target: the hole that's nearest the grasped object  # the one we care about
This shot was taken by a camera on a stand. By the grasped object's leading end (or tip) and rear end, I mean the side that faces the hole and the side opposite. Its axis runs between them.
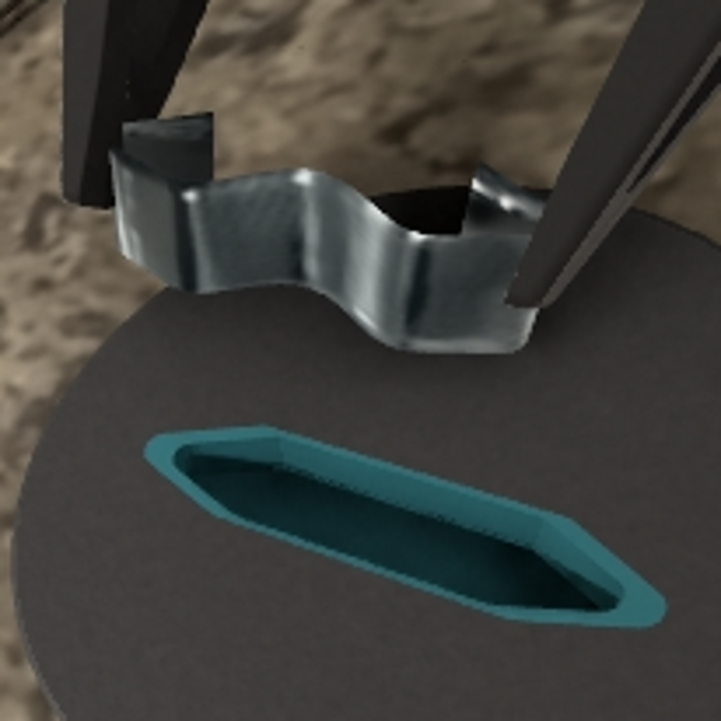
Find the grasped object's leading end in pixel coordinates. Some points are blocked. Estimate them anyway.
(306,284)
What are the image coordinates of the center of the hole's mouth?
(379,516)
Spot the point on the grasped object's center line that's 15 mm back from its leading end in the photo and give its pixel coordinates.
(312,215)
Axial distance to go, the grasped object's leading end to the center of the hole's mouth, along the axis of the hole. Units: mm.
4 mm
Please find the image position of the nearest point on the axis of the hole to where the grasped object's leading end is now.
(379,505)
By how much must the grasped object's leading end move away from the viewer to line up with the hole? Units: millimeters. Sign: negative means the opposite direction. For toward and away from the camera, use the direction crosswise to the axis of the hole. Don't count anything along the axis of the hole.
-37
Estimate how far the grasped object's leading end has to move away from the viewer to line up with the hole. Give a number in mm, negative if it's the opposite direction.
-37
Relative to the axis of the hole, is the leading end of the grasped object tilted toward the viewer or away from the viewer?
Toward
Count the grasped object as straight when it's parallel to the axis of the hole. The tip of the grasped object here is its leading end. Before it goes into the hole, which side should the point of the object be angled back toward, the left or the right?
It should be angled back toward the right.
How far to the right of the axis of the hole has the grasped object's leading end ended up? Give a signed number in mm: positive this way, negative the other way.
-8
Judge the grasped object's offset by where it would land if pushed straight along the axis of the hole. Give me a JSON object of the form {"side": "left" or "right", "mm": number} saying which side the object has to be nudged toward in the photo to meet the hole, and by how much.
{"side": "right", "mm": 8}
